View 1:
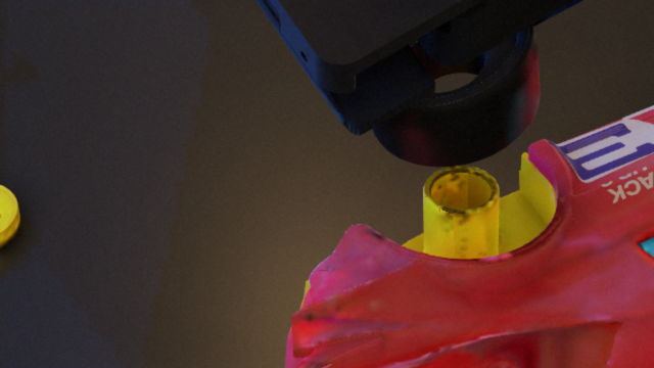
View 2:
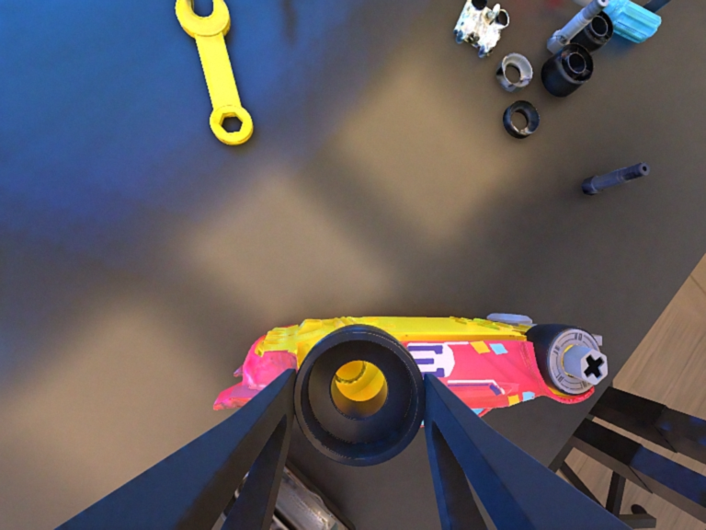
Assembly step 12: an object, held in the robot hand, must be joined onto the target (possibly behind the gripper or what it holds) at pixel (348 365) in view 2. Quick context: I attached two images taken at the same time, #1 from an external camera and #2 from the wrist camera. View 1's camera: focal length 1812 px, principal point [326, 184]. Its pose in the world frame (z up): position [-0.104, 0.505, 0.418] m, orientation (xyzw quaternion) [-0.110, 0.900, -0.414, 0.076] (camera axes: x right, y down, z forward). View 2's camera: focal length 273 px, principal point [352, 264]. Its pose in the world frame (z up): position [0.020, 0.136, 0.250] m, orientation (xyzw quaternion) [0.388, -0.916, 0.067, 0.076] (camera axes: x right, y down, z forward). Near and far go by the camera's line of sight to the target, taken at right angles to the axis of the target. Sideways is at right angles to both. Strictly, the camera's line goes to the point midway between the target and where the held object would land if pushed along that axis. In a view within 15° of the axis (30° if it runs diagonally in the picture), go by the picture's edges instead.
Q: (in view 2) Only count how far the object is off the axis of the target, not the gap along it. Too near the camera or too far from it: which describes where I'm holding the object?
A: Too near the camera.

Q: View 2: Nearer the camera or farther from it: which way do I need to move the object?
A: Farther from it.

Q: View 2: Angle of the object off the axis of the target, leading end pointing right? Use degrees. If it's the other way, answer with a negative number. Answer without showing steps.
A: 11

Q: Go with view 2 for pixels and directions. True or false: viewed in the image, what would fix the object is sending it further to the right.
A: False

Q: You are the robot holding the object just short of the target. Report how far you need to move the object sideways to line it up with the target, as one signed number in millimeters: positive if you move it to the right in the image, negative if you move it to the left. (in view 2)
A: -1.9 mm
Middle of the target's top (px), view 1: [461, 188]
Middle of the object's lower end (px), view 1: [454, 103]
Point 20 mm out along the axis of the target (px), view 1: [461, 129]
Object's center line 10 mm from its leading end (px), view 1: [447, 76]
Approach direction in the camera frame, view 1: [0.05, 0.76, 0.65]
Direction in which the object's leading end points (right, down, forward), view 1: [0.23, 0.66, 0.72]
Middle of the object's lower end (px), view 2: [359, 375]
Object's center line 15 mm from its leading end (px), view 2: [359, 389]
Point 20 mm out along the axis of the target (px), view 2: [356, 378]
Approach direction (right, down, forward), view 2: [-0.19, 0.06, 0.98]
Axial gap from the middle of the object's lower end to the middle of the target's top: 26.2 mm
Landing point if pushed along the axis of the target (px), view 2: [348, 358]
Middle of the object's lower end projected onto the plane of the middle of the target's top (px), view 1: [454, 181]
